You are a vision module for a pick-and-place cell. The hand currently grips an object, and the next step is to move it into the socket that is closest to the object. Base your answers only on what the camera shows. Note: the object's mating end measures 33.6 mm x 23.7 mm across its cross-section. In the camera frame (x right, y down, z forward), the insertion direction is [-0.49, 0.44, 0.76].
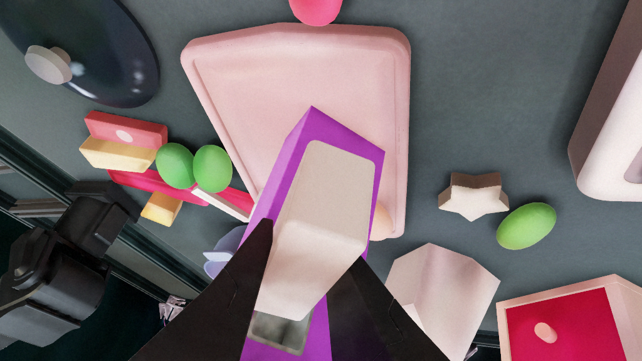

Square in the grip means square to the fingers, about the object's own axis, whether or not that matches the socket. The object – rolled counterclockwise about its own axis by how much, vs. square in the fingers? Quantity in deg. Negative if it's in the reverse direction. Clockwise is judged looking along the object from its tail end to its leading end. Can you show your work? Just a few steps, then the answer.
Across its leading end, its midline runs from (259, 272) to (307, 286)
Square in the fingers, that would run from (258, 275) to (307, 283)
So it's rolled about 7° clockwise
=> -7

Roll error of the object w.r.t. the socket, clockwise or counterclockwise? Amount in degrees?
counterclockwise, 3 degrees

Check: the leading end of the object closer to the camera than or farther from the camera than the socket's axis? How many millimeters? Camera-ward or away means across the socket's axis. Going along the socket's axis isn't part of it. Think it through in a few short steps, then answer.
Leading end at (283, 279), socket at (287, 305)
Gap along the axis ≈ 19.0 mm
Pushed straight in, it lands at (267, 288)
Its miss has a component of 11.6 px closer to the camera
Scale that way ≈ 1.92 px/mm
Offset = 11.6 / 1.92 = 6.0 mm
=> closer, 6.0 mm

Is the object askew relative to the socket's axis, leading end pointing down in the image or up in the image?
down

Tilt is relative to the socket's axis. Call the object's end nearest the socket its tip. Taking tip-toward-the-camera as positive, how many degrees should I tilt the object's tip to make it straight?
6 degrees
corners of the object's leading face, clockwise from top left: (269, 239), (314, 253), (300, 324), (248, 309)
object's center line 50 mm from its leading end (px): (317, 224)
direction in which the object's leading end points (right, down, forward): [-0.31, 0.58, 0.75]
